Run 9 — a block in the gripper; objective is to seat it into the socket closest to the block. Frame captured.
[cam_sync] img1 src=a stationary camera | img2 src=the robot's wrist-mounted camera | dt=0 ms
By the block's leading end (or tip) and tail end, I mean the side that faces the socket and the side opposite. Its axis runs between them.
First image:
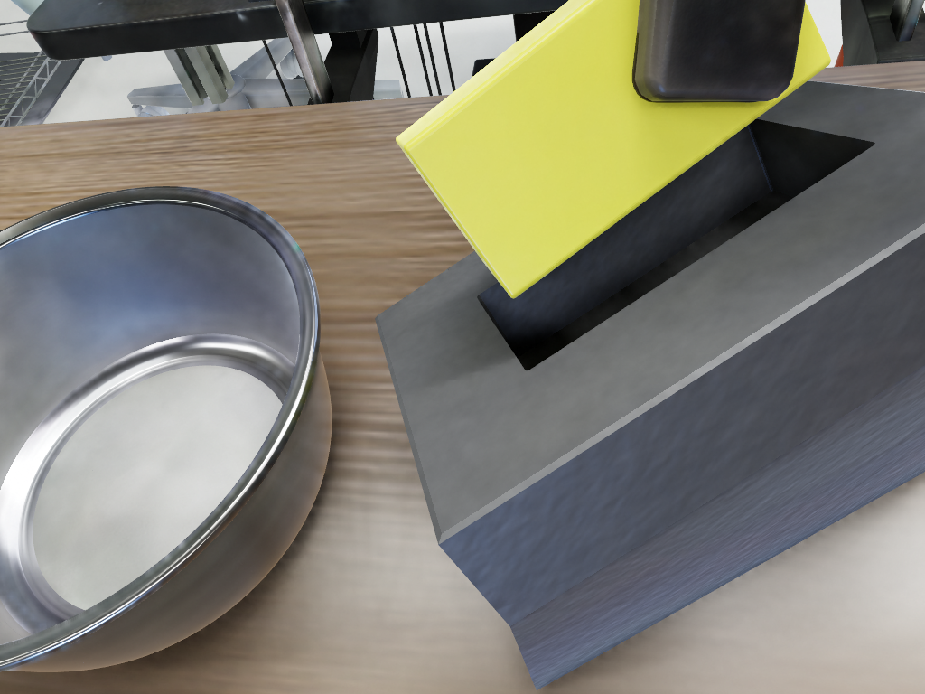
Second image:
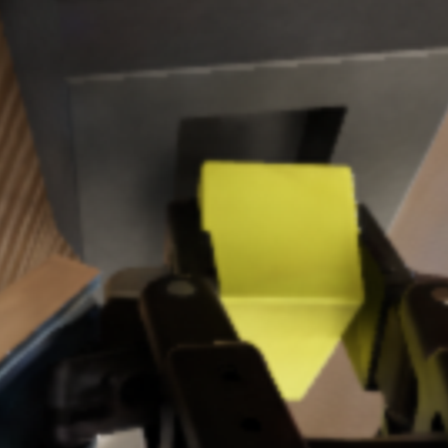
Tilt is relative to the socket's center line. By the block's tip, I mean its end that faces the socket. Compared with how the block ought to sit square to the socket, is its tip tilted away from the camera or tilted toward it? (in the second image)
Toward it
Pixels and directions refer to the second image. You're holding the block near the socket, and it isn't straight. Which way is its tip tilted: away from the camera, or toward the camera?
toward
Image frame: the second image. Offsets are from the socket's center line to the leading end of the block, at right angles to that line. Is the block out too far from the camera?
No
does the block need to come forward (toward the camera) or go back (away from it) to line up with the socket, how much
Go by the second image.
back, 1.9 mm
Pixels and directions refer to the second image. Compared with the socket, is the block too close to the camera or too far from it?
Too close
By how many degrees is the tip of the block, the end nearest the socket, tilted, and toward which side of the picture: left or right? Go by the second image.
8° to the right
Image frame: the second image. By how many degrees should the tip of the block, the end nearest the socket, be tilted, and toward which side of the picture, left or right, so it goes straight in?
8° to the left
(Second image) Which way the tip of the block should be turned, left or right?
It should be turned to the left.
